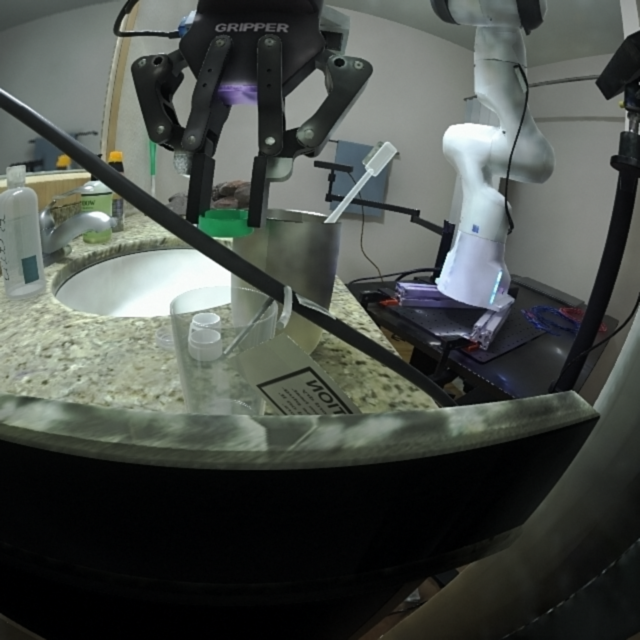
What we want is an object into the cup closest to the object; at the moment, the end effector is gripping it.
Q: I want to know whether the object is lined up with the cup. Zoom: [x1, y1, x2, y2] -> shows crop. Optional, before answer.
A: [120, 140, 330, 350]
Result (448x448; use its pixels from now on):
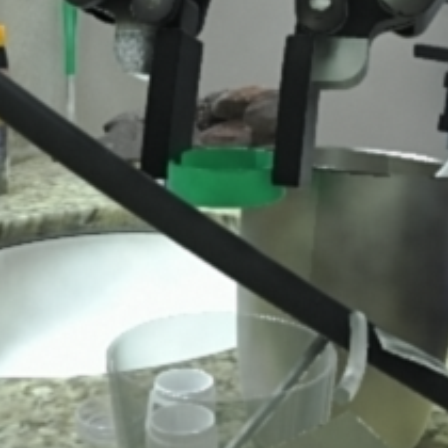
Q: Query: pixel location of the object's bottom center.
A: (226, 194)
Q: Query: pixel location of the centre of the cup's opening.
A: (221, 349)
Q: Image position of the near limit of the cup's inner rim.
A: (221, 397)
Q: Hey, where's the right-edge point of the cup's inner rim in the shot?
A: (330, 350)
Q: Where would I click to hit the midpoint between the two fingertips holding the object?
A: (226, 184)
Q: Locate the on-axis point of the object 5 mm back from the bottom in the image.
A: (226, 175)
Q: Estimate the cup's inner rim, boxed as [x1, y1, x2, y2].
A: [113, 313, 330, 397]
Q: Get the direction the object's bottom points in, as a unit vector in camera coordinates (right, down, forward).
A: [-0.12, 0.87, 0.48]
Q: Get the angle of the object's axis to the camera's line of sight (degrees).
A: 76°
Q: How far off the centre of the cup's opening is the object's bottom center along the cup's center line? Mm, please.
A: 30.0 mm
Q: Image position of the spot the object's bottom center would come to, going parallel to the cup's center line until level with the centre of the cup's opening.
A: (221, 305)
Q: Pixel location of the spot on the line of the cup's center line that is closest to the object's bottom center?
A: (226, 218)
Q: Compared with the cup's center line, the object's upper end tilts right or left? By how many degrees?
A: left, 2°
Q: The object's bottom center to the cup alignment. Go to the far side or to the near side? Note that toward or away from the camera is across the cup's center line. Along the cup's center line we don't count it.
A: near side
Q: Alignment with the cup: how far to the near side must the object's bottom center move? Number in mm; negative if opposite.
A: +31.0
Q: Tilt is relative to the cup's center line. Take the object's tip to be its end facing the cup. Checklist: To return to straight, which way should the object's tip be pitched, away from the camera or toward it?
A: The tip should be pitched 5° toward the camera.
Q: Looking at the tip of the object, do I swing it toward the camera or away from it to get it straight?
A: Toward
